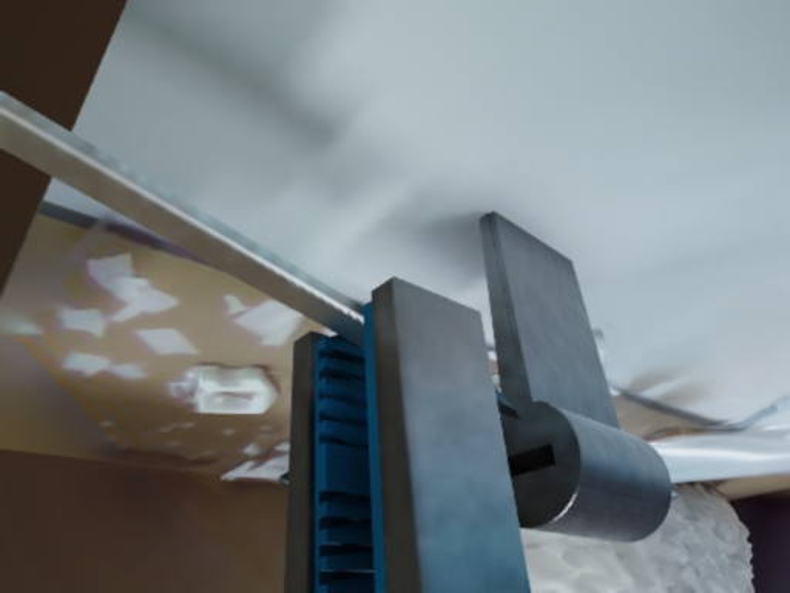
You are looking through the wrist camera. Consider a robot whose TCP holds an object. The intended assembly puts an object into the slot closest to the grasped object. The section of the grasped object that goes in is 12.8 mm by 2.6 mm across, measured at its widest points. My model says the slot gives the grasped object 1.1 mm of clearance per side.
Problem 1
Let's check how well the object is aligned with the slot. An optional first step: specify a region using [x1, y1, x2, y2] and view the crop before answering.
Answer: [430, 330, 600, 500]
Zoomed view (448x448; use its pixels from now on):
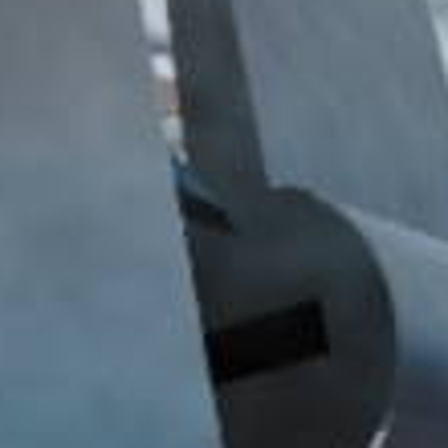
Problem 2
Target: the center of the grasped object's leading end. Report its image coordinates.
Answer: (240, 237)
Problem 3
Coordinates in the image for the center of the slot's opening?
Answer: (252, 346)
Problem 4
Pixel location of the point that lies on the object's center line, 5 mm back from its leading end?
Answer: (201, 215)
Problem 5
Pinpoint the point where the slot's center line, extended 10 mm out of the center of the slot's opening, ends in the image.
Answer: (180, 328)
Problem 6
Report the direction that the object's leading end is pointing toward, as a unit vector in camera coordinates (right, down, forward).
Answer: [0.75, 0.47, 0.47]
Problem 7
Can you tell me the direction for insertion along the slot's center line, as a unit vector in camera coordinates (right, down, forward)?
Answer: [0.73, 0.32, 0.60]
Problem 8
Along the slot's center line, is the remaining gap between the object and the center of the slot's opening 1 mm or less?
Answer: No
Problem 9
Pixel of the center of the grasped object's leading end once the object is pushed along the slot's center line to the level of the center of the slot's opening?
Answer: (284, 251)
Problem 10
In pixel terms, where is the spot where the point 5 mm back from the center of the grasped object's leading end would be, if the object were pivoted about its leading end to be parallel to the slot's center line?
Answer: (203, 225)
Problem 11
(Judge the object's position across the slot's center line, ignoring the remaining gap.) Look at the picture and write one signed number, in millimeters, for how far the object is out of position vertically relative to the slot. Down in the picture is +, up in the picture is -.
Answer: -8.6 mm
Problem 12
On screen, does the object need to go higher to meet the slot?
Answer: No
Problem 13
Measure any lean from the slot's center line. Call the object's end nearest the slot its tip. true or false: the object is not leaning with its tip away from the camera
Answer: true
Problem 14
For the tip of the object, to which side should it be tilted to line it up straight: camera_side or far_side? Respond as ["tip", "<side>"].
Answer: ["tip", "far_side"]
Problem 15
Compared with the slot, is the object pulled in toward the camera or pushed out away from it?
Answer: Pulled in
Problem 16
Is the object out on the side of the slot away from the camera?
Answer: No
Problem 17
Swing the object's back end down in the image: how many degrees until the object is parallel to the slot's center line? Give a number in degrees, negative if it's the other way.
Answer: 9
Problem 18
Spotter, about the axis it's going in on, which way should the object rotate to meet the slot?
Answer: Counterclockwise
